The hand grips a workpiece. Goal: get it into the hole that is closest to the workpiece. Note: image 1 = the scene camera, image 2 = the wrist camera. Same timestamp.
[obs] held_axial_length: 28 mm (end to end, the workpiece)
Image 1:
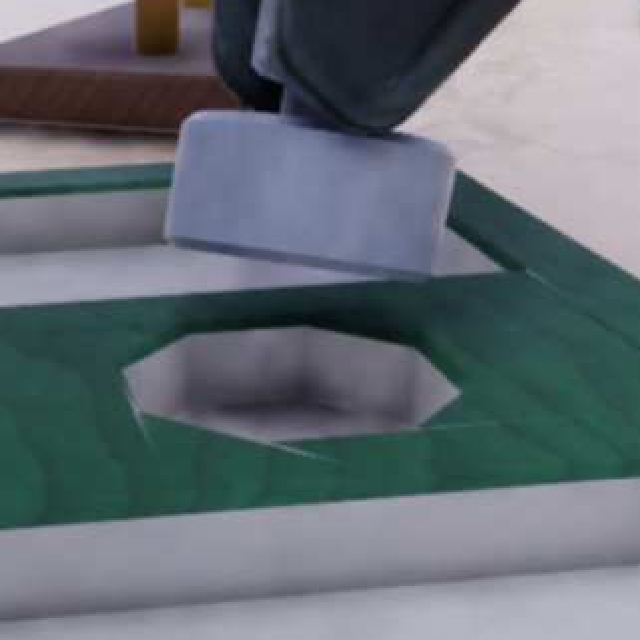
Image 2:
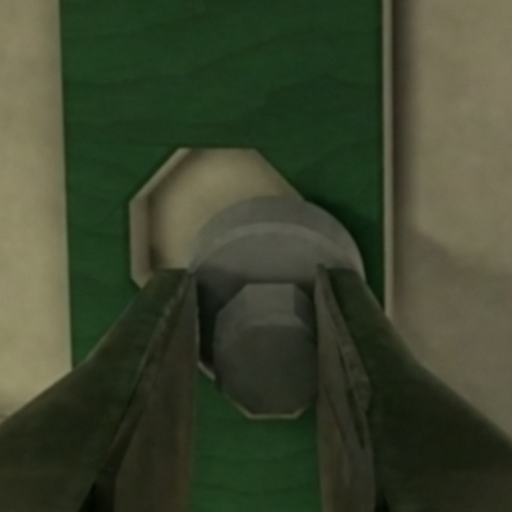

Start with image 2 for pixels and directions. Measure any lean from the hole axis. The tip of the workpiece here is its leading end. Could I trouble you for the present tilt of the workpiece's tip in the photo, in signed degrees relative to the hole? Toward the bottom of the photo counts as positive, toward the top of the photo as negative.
-11°

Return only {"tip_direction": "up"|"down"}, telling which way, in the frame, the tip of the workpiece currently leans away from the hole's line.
{"tip_direction": "up"}

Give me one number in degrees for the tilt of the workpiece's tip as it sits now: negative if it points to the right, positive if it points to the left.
+14°

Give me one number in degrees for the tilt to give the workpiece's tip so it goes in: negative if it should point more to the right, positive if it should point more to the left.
-14°

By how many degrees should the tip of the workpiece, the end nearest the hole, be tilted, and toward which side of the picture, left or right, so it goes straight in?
14° to the right

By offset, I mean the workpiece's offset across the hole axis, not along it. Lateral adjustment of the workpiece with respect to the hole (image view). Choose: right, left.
Left

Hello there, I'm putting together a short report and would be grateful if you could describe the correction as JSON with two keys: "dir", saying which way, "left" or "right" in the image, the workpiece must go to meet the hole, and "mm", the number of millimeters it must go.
{"dir": "left", "mm": 10.5}

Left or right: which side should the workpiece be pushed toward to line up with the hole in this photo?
left

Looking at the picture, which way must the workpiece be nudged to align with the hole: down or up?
Up

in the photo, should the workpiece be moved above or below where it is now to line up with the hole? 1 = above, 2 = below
1

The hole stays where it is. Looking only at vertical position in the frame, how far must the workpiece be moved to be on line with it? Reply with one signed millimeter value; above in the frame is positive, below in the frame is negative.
+3.2 mm
